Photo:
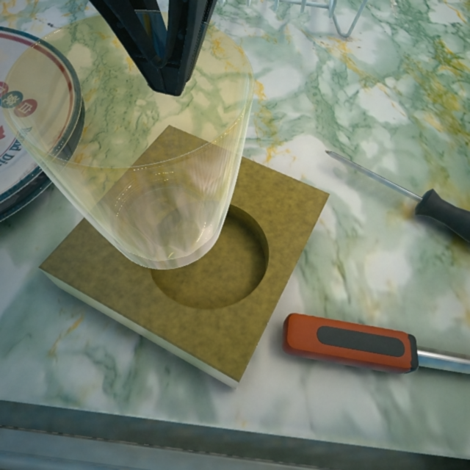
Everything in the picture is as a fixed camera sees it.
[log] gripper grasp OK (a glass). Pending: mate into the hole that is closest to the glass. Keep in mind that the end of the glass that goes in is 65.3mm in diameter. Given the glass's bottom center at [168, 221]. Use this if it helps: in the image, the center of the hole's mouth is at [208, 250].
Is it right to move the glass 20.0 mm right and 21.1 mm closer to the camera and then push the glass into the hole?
Yes. It's already straight, so go ahead.
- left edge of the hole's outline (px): [146, 258]
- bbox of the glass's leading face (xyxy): [113, 179, 221, 270]
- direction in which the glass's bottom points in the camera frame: [-0.04, 0.50, 0.86]
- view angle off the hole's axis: 27.7 degrees
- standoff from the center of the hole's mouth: 0.7 mm
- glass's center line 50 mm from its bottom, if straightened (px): [155, 160]
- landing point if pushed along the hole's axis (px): [168, 222]
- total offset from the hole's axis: 29.0 mm
